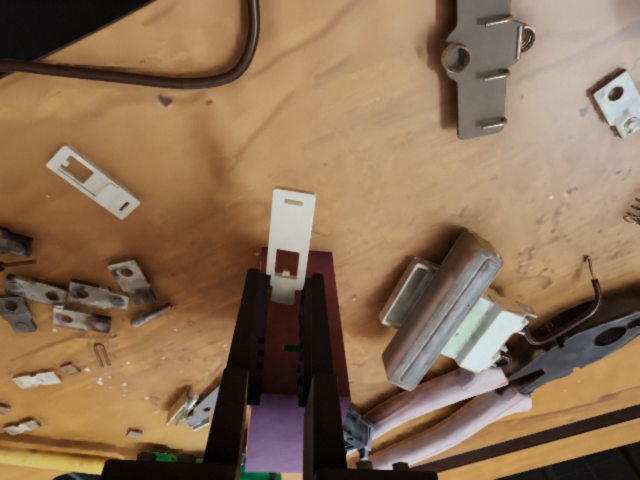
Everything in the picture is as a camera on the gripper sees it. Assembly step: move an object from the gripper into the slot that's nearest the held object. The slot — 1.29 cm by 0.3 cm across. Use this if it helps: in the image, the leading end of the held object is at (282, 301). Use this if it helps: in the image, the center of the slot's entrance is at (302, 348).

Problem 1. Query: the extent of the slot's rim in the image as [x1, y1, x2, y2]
[283, 344, 321, 353]
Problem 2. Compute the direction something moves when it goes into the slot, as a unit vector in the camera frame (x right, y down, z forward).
[-0.15, 0.79, 0.59]
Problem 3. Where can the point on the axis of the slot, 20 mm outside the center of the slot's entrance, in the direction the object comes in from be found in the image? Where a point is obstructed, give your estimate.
(310, 307)
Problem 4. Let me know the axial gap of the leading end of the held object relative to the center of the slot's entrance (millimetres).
18
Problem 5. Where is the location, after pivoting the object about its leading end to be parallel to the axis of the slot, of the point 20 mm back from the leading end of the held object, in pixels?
(289, 253)
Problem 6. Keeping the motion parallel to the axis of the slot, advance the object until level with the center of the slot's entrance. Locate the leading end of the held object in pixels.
(277, 338)
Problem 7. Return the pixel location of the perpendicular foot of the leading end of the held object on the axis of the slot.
(309, 311)
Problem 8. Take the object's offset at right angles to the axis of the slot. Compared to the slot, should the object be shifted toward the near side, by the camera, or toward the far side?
Toward the near side, 3 mm.
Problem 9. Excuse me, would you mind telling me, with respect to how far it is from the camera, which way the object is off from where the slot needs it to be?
Too far from the camera
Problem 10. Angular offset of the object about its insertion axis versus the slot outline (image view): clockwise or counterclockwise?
clockwise
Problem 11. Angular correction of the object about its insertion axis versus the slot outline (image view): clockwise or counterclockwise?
counterclockwise
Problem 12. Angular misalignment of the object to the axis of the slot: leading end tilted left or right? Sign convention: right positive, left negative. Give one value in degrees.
2
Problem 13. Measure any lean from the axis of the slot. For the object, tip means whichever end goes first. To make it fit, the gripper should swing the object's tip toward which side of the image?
Left
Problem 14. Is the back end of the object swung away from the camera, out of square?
Yes
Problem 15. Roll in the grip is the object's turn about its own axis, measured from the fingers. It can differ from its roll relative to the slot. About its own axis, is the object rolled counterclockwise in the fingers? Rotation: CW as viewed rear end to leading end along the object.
No
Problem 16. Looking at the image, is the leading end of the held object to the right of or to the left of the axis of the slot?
Left
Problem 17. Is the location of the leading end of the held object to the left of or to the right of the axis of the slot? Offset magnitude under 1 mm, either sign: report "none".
Left
